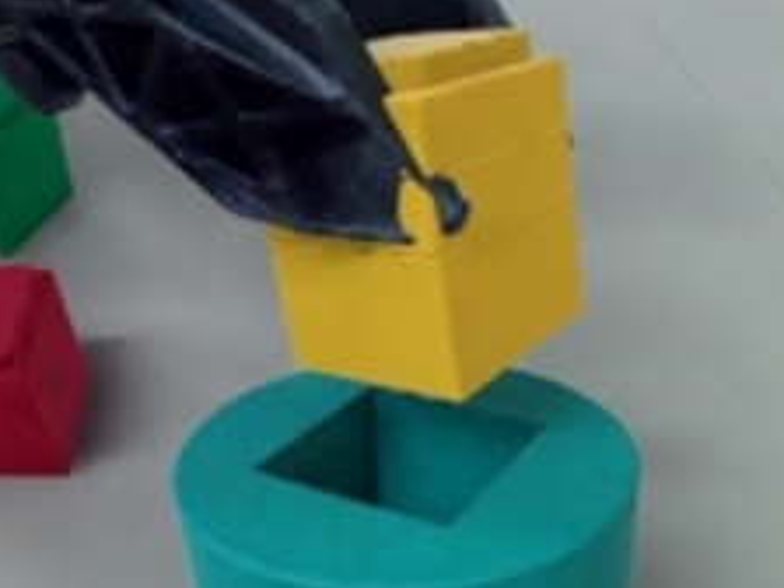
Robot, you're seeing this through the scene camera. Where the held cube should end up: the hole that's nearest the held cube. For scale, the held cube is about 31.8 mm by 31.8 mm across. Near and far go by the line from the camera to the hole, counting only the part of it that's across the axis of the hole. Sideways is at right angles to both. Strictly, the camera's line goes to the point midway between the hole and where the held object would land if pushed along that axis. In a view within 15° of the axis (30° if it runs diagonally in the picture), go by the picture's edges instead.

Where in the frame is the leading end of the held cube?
[441, 337]
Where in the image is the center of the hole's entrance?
[404, 447]
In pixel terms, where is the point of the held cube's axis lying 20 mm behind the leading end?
[421, 206]
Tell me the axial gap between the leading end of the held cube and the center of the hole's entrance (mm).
16
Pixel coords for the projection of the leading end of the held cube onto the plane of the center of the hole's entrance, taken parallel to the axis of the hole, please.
[442, 434]
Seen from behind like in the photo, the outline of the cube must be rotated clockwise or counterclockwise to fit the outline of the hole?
counterclockwise
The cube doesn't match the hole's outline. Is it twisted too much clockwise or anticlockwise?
clockwise
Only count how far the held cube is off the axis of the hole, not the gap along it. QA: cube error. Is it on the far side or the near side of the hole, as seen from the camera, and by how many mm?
Far side, 4 mm
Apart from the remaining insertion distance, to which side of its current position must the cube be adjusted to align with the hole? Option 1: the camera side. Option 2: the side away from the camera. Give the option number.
1
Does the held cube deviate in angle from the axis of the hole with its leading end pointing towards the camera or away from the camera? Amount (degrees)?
1 degree away
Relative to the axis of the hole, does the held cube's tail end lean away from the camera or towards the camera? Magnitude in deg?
1 degree towards
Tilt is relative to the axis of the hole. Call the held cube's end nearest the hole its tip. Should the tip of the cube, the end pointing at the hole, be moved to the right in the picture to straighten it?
No
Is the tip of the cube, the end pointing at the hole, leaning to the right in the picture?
Yes
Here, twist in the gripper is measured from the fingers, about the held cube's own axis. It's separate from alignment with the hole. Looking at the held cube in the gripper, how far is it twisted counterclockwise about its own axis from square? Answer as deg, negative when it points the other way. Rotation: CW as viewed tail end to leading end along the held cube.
-9
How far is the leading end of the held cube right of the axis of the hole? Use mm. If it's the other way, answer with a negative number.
6
